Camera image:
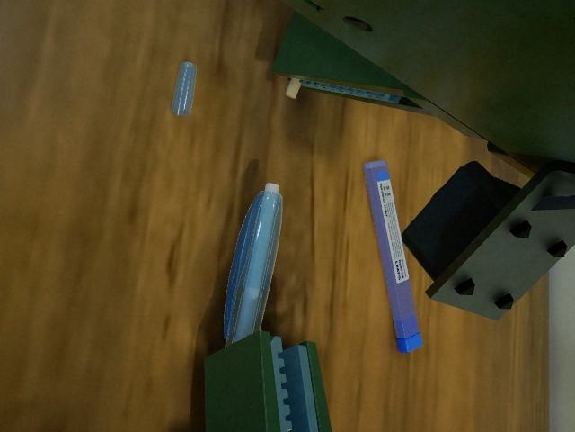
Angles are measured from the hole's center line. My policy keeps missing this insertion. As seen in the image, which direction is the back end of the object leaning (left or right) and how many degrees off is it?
Right, 11.2 degrees
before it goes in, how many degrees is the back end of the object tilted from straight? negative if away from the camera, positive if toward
+13.7°
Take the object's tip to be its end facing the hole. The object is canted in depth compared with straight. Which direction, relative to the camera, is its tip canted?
Away from the camera
